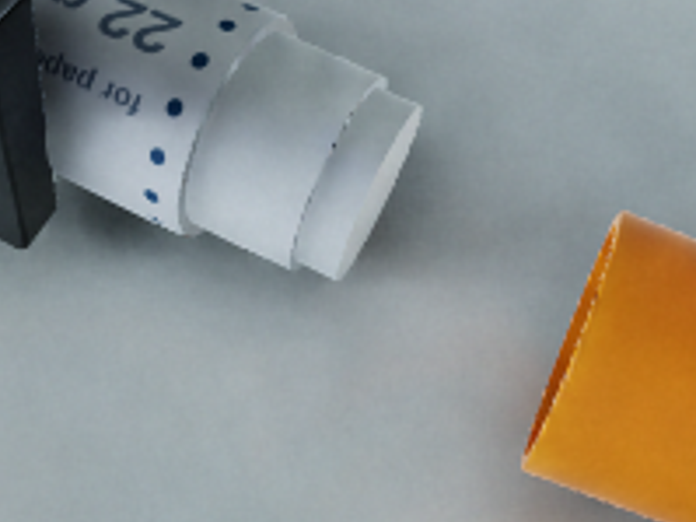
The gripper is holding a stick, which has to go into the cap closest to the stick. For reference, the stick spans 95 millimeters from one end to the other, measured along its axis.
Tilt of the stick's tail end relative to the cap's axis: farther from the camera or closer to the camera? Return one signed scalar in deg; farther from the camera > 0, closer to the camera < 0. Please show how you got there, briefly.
If it were straight, the stick would be seen about 102° from end-on
It's seen about 96° from end-on
Its tail end leans 102 - 96 = 6° closer to the camera, so its leading end points farther from the camera
=> -6
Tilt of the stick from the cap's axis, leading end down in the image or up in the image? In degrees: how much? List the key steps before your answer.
Leading end at x=379, y=193
30 mm back along its center line: x=149, y=87
If it were straight, that would be at x=152, y=112
The difference has a component of 21.4 px up in the image
At about 8.49 px/mm, that's 21.4 / 8.49 = 2.5 mm
Its tail end leans asin(2.5 / 30) = 5° that way, so its leading end points down in the image
=> 5° down
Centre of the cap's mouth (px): x=570, y=339
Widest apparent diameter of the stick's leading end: 193 px
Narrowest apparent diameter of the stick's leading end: 20 px
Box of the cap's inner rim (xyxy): [525, 222, 616, 455]
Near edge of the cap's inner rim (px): x=575, y=347
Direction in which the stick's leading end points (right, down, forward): [0.90, 0.43, 0.05]
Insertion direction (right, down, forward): [0.93, 0.36, -0.07]
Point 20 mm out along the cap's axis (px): x=384, y=266
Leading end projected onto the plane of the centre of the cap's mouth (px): x=591, y=274
